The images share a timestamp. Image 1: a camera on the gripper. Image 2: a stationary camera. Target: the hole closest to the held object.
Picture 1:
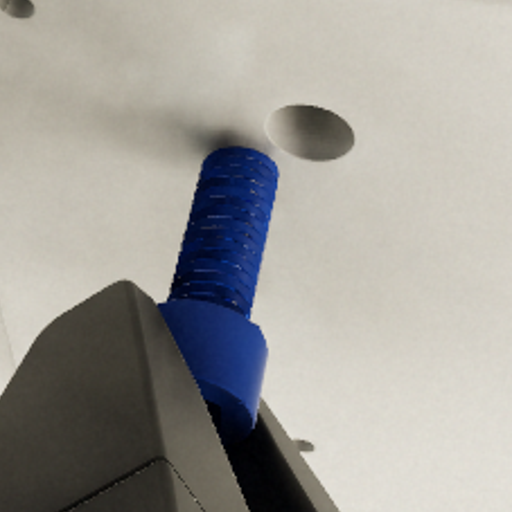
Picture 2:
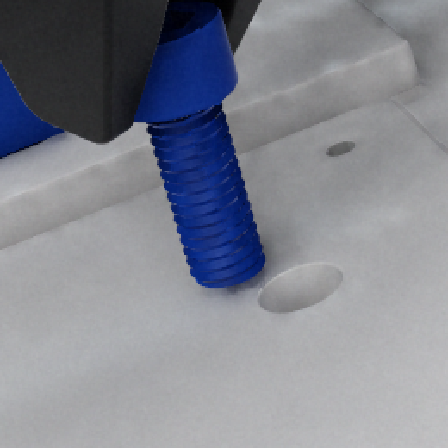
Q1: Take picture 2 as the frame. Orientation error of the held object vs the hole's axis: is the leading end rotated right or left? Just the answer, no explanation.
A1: left
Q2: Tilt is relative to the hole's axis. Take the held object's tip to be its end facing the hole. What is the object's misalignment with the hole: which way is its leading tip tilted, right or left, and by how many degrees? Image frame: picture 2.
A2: Left, 4 degrees
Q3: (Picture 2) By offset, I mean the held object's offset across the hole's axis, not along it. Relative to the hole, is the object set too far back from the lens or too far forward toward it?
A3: Too far back from the lens, 6.3 mm.
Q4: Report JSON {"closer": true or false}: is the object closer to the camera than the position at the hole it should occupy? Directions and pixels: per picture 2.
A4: {"closer": false}
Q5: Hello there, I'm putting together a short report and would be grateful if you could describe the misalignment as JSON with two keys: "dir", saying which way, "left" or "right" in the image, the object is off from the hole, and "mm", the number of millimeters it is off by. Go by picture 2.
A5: {"dir": "left", "mm": 6.3}
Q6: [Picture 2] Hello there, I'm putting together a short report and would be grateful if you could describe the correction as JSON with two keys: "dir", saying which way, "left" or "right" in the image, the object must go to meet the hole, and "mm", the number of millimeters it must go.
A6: {"dir": "right", "mm": 6.3}
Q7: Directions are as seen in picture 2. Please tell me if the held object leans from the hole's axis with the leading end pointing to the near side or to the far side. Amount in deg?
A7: far side, 1°
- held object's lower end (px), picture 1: [240, 170]
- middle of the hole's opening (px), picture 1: [309, 134]
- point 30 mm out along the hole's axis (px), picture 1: [250, 407]
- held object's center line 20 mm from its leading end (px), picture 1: [202, 335]
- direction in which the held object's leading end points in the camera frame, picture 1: [0.16, -0.67, 0.73]
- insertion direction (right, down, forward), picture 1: [0.18, -0.71, 0.68]
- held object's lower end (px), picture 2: [228, 268]
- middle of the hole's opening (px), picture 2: [299, 286]
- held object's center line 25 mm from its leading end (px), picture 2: [166, 53]
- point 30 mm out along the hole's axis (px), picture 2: [206, 21]
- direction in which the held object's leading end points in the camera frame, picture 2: [0.22, 0.90, 0.37]
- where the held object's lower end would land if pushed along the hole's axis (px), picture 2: [233, 281]
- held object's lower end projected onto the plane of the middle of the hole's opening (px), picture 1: [244, 158]
